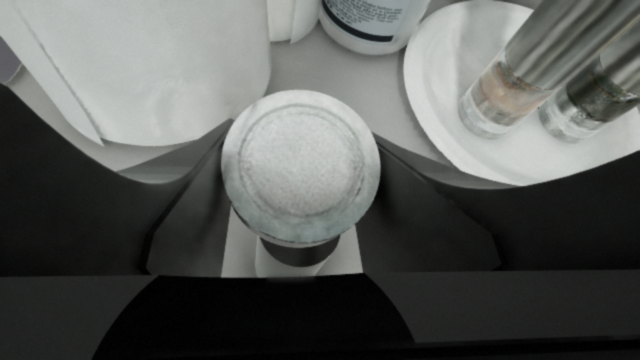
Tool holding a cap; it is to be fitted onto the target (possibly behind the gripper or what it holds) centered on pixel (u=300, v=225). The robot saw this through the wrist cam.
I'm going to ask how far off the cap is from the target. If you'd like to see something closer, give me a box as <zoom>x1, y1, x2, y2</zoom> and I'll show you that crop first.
<zoom>100, 10, 450, 360</zoom>
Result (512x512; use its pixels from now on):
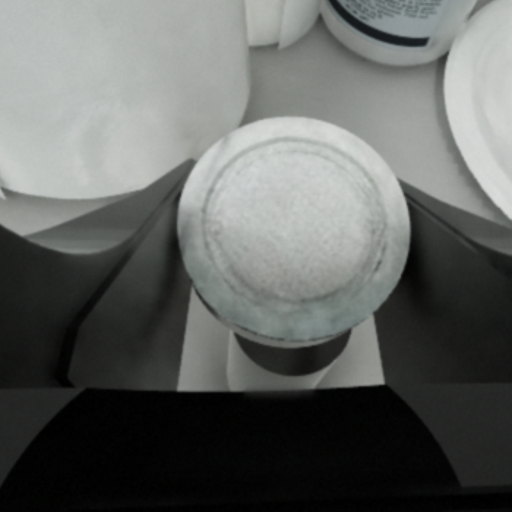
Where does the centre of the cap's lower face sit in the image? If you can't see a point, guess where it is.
(290, 242)
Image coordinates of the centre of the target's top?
(292, 315)
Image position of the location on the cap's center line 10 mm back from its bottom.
(295, 227)
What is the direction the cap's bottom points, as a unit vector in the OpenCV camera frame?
[-0.14, 0.25, 0.96]
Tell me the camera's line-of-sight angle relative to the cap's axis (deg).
16°
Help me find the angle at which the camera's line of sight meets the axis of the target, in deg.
19°
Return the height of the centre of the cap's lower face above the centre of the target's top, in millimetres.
79.1 mm
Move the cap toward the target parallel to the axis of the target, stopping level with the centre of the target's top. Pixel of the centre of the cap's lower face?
(261, 347)
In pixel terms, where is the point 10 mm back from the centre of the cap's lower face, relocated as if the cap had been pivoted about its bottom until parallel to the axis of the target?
(297, 218)
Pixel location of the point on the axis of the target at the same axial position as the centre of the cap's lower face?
(339, 195)
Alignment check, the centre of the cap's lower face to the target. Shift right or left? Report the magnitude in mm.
Right, 6.2 mm
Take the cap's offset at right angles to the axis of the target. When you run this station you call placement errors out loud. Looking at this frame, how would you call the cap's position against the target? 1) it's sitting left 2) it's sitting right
1
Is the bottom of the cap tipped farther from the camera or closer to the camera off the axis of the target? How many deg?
Farther, 10°
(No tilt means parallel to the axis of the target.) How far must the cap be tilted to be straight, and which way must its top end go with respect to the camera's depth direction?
10 degrees, top end away from the camera
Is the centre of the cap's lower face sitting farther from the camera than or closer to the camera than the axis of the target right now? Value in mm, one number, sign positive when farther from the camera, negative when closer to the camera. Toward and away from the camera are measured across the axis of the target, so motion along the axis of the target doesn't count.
-13.5
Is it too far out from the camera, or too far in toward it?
Too far in toward the camera, 13.5 mm.
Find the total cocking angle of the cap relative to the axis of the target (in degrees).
10°
